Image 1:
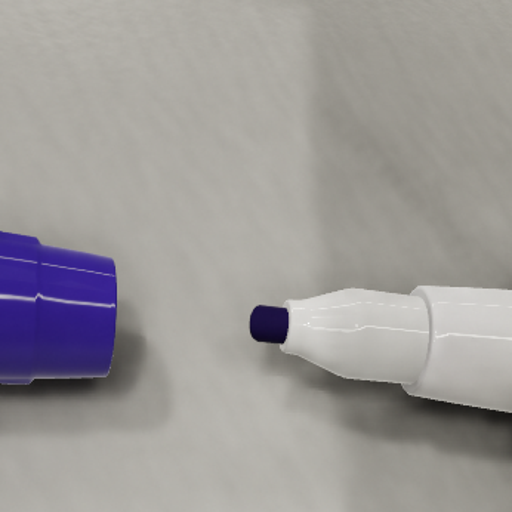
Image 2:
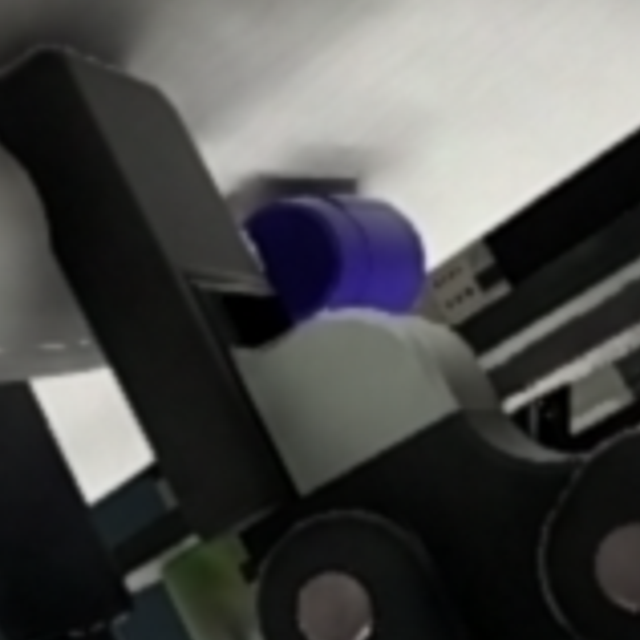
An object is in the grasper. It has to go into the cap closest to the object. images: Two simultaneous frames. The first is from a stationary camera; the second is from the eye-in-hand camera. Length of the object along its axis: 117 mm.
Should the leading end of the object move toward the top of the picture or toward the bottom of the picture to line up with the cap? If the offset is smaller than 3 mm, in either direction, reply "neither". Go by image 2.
neither

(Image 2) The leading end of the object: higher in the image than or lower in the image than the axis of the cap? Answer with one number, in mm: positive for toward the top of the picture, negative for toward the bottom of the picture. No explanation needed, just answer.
-2.2

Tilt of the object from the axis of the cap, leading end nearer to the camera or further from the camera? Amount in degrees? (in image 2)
further, 1°

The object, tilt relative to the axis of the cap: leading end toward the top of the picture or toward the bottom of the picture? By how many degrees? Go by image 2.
down, 1°

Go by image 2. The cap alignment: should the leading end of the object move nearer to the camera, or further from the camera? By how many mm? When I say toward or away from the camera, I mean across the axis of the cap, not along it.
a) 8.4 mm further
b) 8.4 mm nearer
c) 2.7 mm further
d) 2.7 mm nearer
c

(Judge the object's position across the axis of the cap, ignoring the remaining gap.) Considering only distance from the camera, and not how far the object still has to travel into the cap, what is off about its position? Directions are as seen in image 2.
It is too close to the camera
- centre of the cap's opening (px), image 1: (109, 317)
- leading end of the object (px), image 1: (247, 321)
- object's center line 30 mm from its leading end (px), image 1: (474, 347)
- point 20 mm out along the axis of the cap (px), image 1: (282, 332)
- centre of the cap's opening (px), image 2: (284, 262)
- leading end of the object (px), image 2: (257, 281)
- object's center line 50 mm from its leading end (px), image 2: (29, 267)
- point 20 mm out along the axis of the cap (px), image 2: (217, 259)
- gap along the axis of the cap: 15.0 mm
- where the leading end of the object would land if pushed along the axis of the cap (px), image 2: (305, 281)
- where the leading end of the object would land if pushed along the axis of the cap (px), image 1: (112, 309)

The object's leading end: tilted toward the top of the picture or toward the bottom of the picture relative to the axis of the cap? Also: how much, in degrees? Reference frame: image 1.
up, 1°

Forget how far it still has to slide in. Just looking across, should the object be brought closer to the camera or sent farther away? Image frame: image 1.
farther away

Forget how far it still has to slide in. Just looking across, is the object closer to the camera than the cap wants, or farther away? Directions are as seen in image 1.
closer
